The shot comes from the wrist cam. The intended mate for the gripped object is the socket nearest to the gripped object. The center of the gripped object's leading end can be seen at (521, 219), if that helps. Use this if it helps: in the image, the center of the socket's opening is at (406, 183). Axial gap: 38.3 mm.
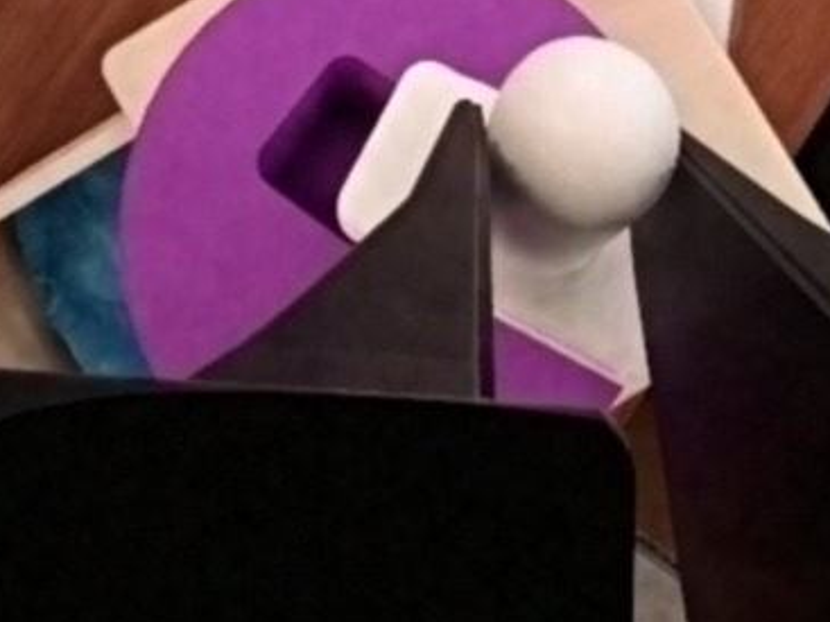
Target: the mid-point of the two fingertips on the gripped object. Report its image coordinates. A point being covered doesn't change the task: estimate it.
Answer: (548, 130)
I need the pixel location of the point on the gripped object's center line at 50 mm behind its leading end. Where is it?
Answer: (594, 118)
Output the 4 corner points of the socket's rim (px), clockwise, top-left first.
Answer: (342, 46), (563, 199), (480, 342), (245, 167)
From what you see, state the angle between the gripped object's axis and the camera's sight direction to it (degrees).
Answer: 14°
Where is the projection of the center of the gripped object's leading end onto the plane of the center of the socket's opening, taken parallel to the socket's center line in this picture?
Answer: (487, 276)
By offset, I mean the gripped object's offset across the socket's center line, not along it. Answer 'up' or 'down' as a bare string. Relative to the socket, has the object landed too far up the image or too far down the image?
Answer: down
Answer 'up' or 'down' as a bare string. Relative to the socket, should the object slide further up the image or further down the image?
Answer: up
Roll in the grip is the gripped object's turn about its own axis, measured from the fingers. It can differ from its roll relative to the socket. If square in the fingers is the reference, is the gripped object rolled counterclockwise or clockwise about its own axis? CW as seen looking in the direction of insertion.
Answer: Clockwise
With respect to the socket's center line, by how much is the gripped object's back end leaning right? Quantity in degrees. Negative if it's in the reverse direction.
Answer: 0
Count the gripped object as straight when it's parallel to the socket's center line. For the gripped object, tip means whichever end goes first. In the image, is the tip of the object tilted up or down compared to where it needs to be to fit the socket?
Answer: up
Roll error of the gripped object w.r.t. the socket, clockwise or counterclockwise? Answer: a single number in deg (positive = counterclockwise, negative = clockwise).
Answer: 8
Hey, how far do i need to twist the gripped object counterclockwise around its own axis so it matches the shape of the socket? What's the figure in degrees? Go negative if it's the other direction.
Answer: -8
